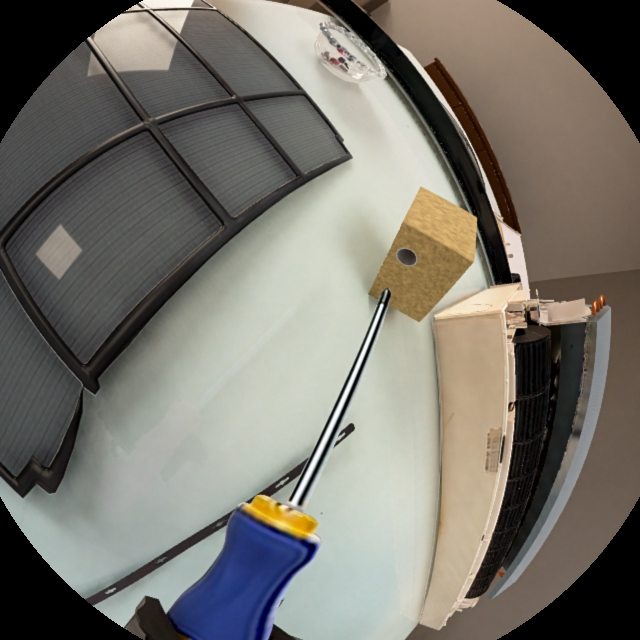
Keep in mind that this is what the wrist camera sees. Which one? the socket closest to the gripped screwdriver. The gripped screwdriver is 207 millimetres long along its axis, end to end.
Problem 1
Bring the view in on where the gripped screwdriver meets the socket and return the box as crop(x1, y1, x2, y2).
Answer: crop(330, 210, 450, 330)
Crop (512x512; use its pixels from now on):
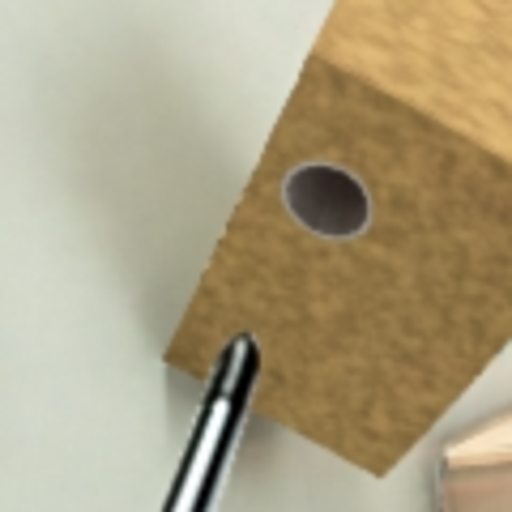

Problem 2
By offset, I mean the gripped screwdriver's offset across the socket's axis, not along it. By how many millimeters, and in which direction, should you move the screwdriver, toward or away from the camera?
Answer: 2.5 mm toward the camera

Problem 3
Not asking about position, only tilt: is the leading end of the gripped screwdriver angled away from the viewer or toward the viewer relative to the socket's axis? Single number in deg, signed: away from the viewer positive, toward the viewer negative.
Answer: 12

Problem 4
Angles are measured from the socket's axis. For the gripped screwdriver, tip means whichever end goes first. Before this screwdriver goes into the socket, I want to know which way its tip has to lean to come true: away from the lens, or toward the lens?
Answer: Toward the lens

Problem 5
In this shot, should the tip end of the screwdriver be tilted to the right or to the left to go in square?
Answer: It should be tilted to the right.

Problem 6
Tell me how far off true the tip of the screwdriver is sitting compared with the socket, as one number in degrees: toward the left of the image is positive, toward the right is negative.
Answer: 3°
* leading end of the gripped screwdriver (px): (247, 335)
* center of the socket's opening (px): (327, 201)
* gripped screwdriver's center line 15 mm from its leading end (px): (216, 420)
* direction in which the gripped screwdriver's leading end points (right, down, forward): [0.40, -0.65, 0.64]
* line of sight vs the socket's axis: 41°
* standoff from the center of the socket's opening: 23.4 mm
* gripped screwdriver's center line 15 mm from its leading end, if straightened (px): (200, 436)
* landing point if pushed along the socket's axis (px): (306, 208)
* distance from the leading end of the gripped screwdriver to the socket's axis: 3.3 mm
